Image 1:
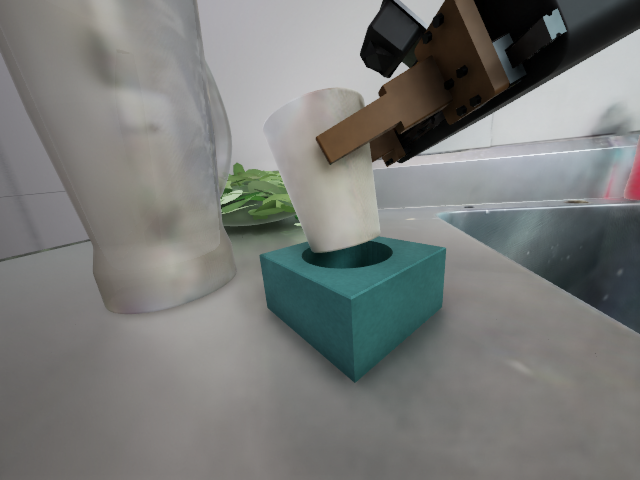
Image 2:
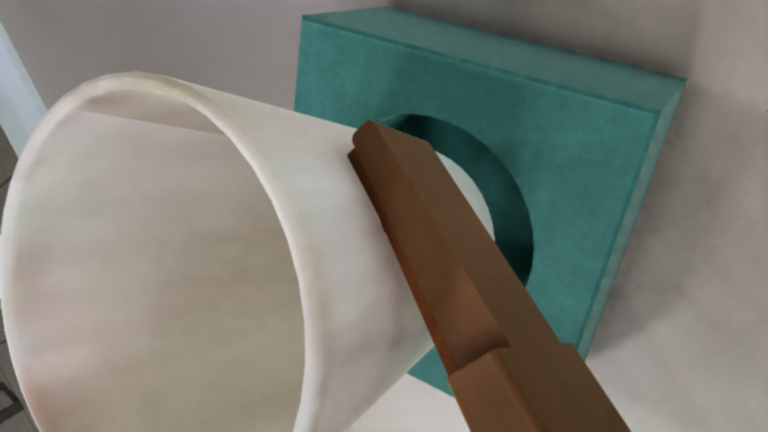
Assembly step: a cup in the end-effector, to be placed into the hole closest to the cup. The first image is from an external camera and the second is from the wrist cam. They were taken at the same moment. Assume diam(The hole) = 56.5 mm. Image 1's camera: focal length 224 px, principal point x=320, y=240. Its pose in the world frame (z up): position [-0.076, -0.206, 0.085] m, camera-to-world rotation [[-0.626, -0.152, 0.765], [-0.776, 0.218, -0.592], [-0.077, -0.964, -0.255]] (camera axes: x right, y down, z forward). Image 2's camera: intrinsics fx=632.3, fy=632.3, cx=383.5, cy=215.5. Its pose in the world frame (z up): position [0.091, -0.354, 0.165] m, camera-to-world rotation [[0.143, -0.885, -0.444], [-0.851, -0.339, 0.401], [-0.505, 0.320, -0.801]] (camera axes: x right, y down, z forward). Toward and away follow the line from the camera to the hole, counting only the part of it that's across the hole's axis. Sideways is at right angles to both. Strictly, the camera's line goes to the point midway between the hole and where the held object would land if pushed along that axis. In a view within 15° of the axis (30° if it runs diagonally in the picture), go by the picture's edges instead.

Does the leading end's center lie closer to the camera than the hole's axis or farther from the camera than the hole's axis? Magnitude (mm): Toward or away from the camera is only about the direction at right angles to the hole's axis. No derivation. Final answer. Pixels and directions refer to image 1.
0.0 mm

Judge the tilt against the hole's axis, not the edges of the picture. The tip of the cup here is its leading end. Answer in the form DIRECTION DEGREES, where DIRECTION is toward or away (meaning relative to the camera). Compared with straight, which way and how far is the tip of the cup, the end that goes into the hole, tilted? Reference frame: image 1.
toward 7

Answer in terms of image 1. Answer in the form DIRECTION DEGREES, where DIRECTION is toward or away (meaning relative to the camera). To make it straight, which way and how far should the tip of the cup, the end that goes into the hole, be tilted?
away 7

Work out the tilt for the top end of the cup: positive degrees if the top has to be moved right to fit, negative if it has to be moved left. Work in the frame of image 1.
+12°

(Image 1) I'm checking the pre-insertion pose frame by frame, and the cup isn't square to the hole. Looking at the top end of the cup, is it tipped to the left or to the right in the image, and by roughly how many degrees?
To the left, about 12°
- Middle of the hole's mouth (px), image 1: x=346, y=251
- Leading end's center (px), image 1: x=345, y=242
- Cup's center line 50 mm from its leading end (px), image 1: x=324, y=163
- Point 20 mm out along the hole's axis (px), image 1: x=344, y=220
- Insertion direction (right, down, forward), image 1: [0.08, 0.96, 0.25]
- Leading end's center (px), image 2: x=406, y=240
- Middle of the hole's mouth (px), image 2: x=418, y=231
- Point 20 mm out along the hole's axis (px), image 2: x=375, y=262
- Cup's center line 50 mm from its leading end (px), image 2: x=262, y=276
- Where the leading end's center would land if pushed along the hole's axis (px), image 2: x=418, y=231
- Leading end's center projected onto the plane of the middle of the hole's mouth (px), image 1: x=346, y=251
